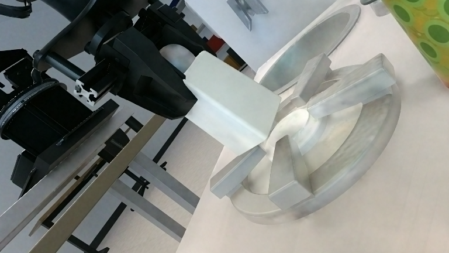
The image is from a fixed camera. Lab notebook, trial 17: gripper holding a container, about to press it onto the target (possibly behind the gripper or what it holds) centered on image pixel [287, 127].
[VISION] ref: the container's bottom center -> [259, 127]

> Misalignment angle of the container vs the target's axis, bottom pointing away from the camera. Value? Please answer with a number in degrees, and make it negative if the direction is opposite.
-2

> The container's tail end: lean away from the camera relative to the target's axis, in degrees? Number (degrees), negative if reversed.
+2

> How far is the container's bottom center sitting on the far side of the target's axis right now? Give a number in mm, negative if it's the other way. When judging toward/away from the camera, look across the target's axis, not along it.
-11.6

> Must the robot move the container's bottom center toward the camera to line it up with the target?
no

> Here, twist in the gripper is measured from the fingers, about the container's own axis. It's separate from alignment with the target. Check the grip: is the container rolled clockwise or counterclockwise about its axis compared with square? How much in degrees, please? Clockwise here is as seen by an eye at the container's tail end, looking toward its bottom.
clockwise, 13°

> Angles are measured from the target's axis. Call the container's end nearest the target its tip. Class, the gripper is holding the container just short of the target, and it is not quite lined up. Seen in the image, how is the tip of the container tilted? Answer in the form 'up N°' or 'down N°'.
up 9°

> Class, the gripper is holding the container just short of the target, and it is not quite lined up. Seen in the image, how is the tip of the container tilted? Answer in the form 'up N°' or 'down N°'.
up 9°
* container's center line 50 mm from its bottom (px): [194, 83]
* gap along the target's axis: 18.6 mm
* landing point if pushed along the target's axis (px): [278, 145]
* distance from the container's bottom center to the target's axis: 17.3 mm
